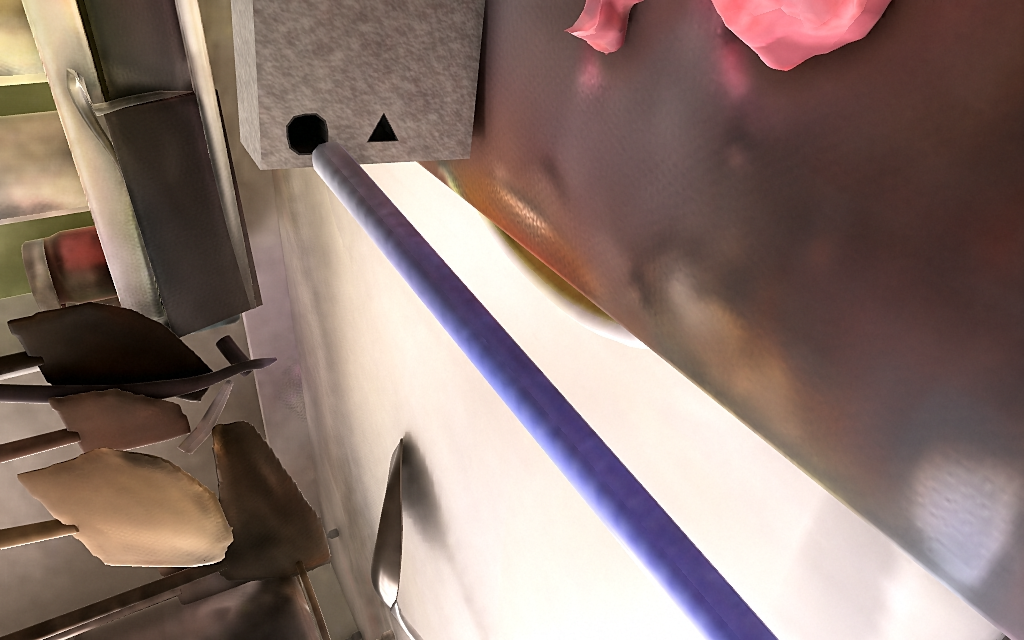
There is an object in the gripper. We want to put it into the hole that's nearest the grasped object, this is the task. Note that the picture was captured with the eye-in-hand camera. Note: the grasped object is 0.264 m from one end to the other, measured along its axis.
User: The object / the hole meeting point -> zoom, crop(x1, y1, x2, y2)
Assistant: crop(270, 100, 400, 230)
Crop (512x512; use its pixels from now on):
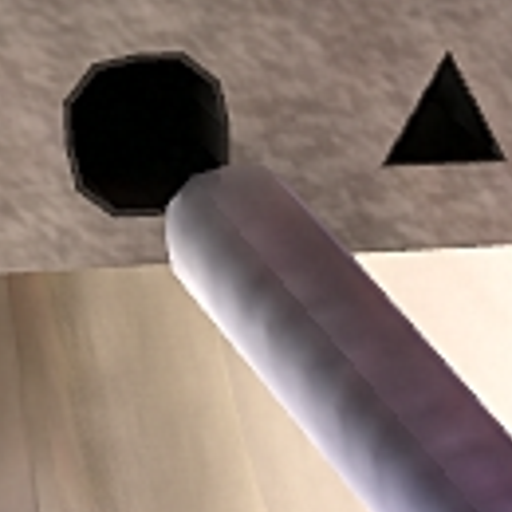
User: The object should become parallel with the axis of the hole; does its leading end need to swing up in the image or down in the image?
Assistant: Down
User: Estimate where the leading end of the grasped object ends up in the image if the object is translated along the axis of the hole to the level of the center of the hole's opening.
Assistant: [167, 158]
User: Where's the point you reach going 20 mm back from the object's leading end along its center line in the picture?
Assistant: [381, 404]
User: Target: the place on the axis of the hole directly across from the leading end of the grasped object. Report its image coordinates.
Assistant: [201, 191]
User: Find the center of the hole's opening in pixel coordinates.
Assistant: [148, 135]
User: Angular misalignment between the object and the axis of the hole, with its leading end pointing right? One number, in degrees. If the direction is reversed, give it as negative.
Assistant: -4.0
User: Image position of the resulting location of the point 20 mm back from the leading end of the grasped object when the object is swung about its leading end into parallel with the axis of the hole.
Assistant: [348, 350]
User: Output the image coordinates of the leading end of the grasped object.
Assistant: [220, 214]
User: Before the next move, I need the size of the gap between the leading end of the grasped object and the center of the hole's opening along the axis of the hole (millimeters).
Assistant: 9.6 mm
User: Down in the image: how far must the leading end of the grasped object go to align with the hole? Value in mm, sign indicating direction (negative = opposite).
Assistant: -1.4
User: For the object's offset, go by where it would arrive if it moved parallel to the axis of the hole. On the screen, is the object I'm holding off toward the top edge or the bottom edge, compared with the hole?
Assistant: bottom
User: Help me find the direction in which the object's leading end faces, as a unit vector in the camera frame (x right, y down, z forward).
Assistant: [-0.55, -0.60, 0.59]
